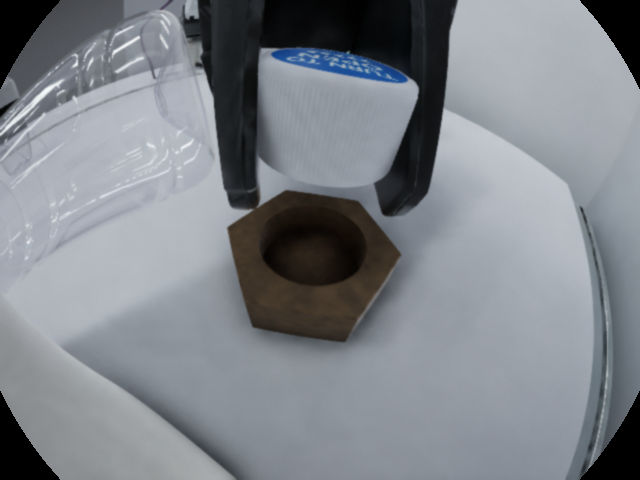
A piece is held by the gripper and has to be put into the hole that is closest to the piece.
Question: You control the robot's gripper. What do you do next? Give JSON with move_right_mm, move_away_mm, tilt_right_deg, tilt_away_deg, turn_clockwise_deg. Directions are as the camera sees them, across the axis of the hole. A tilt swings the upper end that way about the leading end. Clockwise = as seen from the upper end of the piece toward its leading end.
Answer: {"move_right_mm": 0.2, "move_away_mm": -0.4, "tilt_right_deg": -3, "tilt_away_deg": 6, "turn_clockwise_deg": 0}

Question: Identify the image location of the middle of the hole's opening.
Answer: (313, 239)

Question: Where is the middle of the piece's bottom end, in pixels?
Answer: (324, 143)

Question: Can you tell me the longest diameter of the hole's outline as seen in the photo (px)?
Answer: 109 px

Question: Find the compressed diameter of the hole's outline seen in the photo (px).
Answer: 79 px

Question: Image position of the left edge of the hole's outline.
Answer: (259, 233)

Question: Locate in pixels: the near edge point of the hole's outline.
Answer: (308, 285)

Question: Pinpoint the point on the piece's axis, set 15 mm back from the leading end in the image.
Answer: (337, 77)

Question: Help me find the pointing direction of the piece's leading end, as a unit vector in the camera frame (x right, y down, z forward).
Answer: [-0.15, 0.60, 0.78]

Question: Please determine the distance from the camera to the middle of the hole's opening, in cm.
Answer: 7.0 cm

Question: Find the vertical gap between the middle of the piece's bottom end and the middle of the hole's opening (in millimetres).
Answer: 29 mm

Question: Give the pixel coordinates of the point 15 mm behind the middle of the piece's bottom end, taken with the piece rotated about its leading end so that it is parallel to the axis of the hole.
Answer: (333, 75)

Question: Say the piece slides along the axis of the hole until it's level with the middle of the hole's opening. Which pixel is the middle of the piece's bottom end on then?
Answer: (312, 238)
